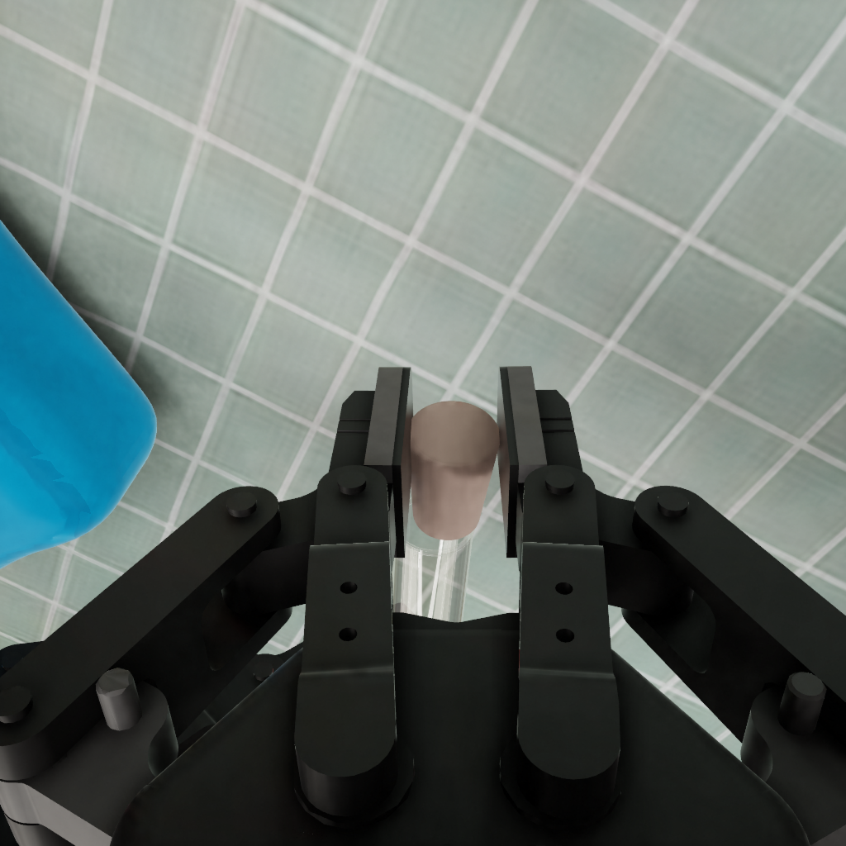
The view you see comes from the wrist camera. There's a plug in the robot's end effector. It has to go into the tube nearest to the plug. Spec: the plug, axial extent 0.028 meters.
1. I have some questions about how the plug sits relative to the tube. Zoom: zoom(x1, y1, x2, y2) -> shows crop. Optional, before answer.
zoom(310, 390, 550, 630)
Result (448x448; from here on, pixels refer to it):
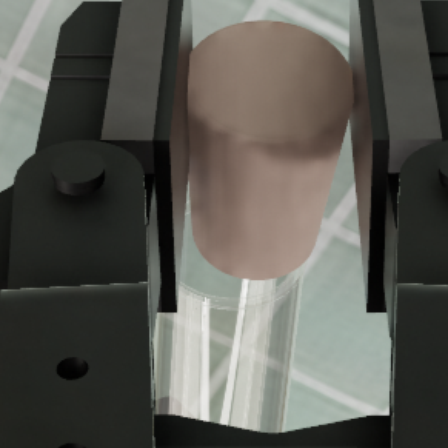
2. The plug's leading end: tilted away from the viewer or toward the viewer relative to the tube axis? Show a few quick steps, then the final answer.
Leading end at (254, 233)
20 mm back along its center line: (264, 123)
If it were straight, that would be at (265, 109)
The difference has a component of 12.9 px toward the viewer
At about 5.61 px/mm, that's 12.9 / 5.61 = 2.3 mm
Its back end leans asin(2.3 / 20) = 7° that way, so its leading end points away from the viewer
Final answer: away
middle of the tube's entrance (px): (229, 246)
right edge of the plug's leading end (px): (317, 238)
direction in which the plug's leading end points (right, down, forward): [-0.04, 0.70, 0.71]
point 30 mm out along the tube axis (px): (245, 58)
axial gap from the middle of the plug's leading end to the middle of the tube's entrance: 2.4 mm
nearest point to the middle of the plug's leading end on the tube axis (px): (230, 232)
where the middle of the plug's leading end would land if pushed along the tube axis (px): (252, 247)
